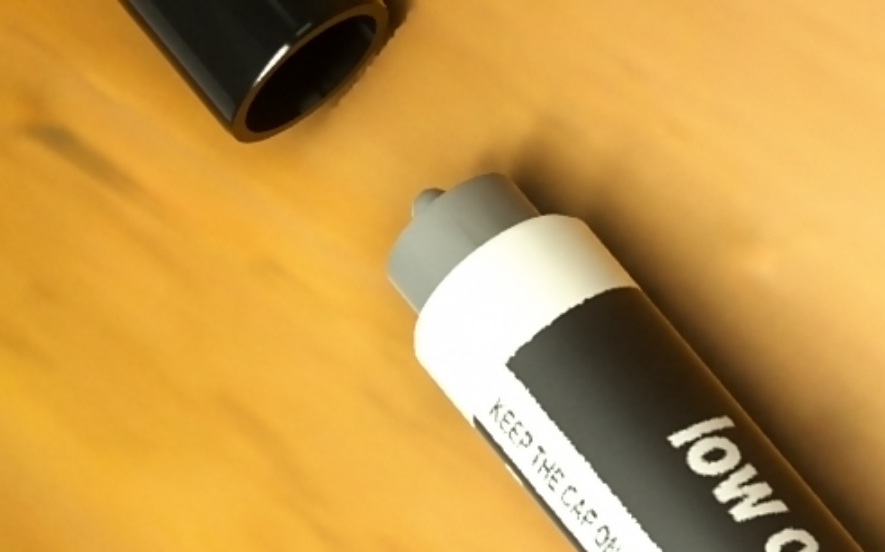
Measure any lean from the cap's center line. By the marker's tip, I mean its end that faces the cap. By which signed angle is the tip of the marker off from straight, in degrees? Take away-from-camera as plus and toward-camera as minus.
+12°
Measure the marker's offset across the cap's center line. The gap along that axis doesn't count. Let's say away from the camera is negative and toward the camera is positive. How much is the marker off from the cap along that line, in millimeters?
-2 mm
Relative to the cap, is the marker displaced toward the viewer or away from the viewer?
Away from the viewer
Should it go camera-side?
Yes.
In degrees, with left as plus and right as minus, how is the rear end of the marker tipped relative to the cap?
+2°
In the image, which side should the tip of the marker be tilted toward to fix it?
Left
